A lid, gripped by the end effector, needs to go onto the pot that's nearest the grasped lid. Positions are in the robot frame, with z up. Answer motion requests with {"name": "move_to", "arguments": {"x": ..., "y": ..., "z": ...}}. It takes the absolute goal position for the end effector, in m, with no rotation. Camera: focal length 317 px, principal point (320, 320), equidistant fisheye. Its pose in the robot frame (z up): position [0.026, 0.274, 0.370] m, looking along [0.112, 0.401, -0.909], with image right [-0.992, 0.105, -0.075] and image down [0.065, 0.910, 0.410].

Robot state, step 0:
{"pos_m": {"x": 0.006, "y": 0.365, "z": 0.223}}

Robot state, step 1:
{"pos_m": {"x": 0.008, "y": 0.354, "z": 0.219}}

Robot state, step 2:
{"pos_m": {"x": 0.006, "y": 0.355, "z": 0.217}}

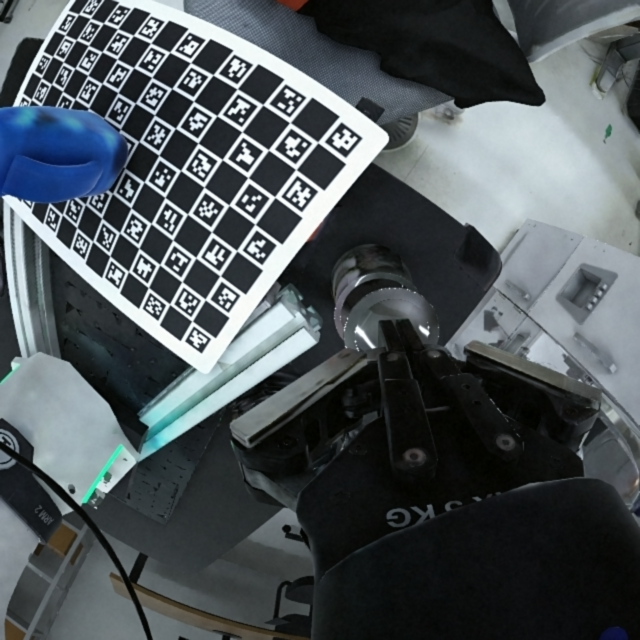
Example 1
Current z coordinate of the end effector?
0.217 m
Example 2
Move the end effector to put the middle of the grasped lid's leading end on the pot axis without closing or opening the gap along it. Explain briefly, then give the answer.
Now at {"x": 0.006, "y": 0.355, "z": 0.217}
Move by {"x": 0.005, "y": -0.005, "z": 0.000}
x: 0.006 + 0.005 = 0.011
y: 0.355 - 0.005 = 0.350
z: 0.217 + 0.000 = 0.217
Answer: {"name": "move_to", "arguments": {"x": 0.011, "y": 0.350, "z": 0.217}}
